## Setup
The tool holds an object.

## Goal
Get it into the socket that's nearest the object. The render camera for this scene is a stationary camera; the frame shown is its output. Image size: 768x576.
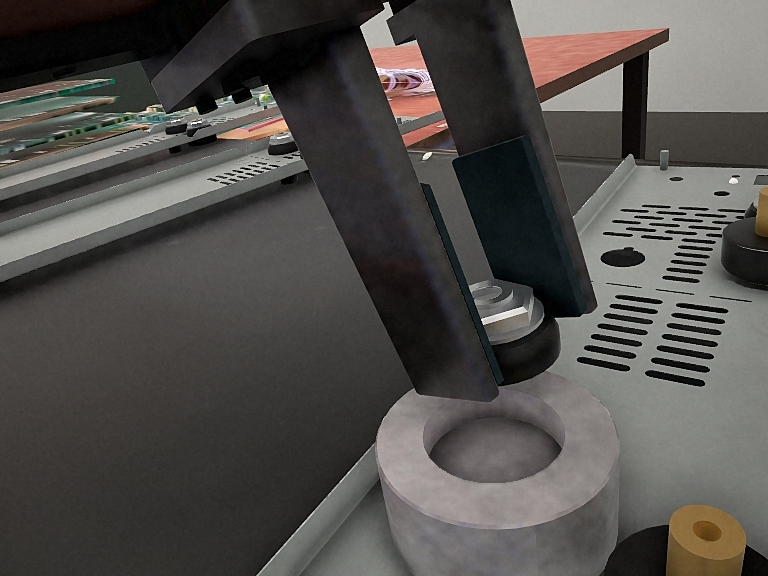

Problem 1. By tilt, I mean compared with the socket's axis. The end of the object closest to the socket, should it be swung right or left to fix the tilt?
It should be swung left.
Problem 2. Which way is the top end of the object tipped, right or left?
It's tipped left.
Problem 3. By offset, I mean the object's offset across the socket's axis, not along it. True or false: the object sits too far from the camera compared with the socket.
True
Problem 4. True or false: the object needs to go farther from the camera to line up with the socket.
False
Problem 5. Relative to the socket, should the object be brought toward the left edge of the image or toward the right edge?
It should be brought toward the left edge.
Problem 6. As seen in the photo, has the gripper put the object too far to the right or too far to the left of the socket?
It has put it too far to the right.
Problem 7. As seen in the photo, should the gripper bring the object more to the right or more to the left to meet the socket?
It should bring it more to the left.
